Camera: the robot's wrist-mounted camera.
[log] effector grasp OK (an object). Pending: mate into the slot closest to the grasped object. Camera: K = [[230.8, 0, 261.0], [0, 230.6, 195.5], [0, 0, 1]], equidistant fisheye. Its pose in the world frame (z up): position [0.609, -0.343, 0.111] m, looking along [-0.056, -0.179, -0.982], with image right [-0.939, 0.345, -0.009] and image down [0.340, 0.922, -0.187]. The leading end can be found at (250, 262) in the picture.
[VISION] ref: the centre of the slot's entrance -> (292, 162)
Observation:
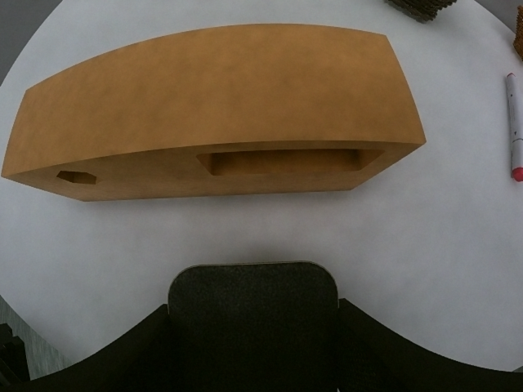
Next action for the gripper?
Tilt the object's tail end 4.2° to the far side, pivoting on its leading end. Twist it 2.5° counterclockwise, as seen from its tail end. Move the object 14 mm right and 9 mm to the near side. Then slide it straight in.
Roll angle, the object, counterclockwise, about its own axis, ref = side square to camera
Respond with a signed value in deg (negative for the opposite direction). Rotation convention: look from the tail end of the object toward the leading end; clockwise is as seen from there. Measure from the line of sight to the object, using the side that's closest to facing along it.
0.9
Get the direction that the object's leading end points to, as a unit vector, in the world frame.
[-0.30, -0.95, -0.07]
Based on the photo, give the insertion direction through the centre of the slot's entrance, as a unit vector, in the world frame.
[-0.31, -0.95, 0.00]
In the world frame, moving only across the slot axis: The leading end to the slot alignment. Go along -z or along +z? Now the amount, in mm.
+z, 9 mm
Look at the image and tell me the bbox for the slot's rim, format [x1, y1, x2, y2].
[194, 149, 387, 176]
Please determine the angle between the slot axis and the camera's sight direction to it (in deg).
71.4°
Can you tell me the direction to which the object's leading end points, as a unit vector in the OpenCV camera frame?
[-0.05, -0.96, 0.26]
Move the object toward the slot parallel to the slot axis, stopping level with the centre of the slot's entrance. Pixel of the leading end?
(247, 173)
